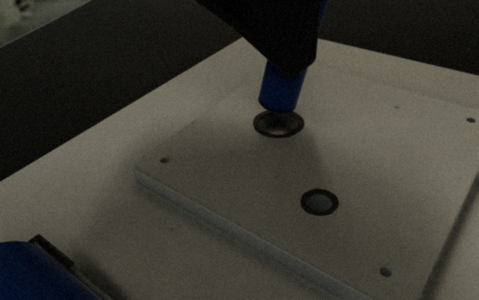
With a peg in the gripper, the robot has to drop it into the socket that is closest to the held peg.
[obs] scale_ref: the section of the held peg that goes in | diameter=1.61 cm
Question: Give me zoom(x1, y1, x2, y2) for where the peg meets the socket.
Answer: zoom(230, 40, 330, 140)
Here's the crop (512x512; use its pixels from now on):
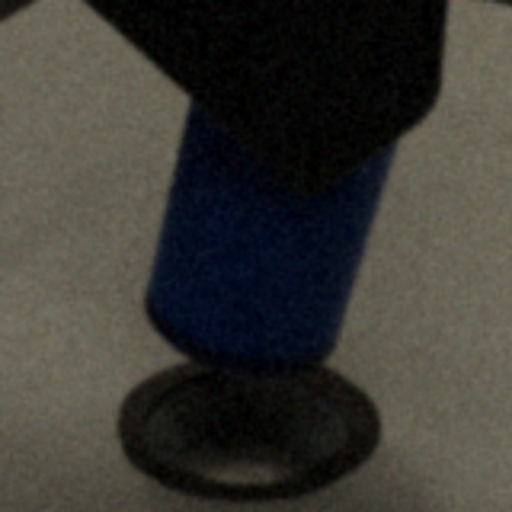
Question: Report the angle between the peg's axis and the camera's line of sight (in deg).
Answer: 58 degrees
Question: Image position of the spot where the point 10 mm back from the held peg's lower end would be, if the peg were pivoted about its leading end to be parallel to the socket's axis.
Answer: [239, 214]
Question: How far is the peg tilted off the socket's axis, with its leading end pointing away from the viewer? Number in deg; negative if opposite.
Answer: +1
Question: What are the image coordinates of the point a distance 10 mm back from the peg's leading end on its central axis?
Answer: [268, 218]
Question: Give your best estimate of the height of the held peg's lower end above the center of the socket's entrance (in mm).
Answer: 10 mm
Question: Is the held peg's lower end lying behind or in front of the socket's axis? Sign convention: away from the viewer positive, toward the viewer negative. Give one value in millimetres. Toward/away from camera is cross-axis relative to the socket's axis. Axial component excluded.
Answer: 0
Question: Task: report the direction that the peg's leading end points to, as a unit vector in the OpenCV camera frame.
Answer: [-0.17, 0.75, 0.64]
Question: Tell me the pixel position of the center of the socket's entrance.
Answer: [245, 423]
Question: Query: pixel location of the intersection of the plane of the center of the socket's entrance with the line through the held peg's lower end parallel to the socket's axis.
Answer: [239, 423]
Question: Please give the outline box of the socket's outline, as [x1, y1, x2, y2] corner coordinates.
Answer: [144, 367, 346, 484]
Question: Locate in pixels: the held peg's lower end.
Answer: [239, 323]
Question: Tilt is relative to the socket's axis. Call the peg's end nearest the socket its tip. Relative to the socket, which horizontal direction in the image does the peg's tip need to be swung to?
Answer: Right
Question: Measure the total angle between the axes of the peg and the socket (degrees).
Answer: 13 degrees
